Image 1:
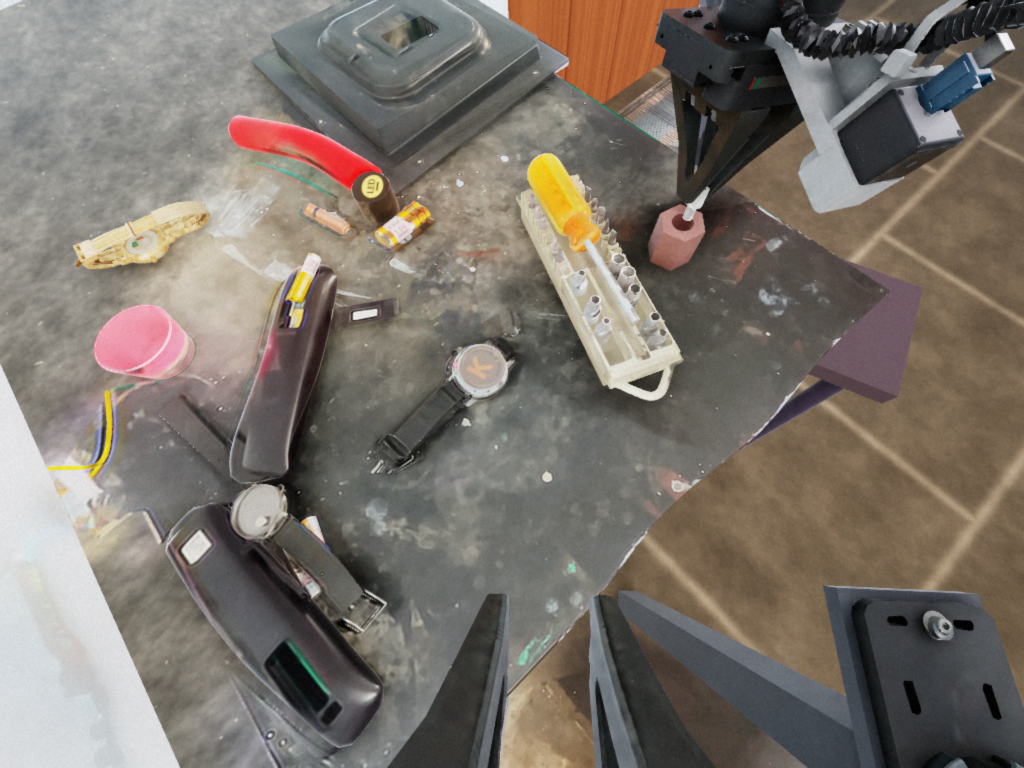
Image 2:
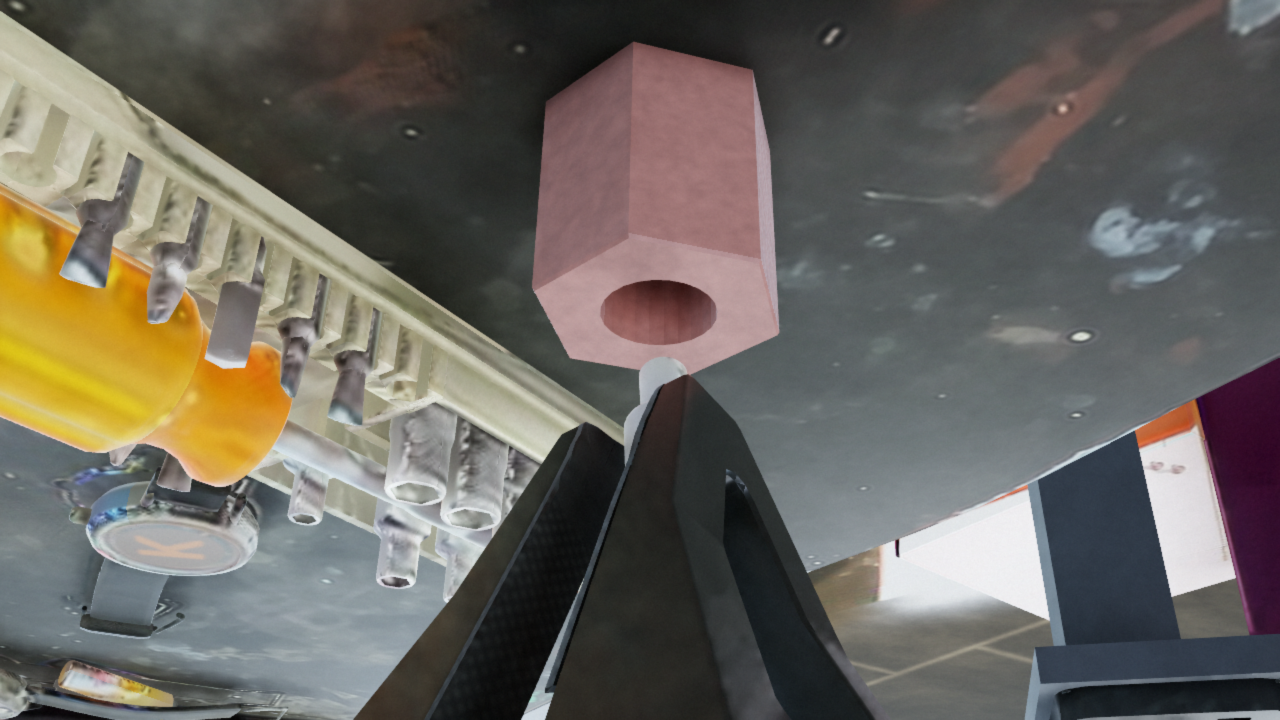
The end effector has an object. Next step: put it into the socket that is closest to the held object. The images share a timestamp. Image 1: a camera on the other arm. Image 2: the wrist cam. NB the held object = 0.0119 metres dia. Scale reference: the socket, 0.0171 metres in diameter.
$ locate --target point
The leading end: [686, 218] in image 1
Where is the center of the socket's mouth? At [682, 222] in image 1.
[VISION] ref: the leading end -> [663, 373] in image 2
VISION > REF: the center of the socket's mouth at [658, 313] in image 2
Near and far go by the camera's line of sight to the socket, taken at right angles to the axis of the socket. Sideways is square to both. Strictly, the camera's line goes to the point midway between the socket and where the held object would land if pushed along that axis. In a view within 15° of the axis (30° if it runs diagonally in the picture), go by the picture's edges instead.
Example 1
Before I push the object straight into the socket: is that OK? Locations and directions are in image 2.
Not yet. Swing the object's back end 3° to the left and 17° further from the camera, pivoting on its leading end. Shift the object 4 mm nearer to the camera. Then guide it straight in.
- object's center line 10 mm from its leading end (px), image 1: [692, 206]
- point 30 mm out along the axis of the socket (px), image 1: [697, 192]
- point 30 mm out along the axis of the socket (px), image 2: [657, 500]
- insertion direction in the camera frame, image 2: [0.02, -0.85, 0.52]
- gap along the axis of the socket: 8 mm
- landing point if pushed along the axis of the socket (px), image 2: [663, 327]
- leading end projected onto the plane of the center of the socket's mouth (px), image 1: [683, 226]
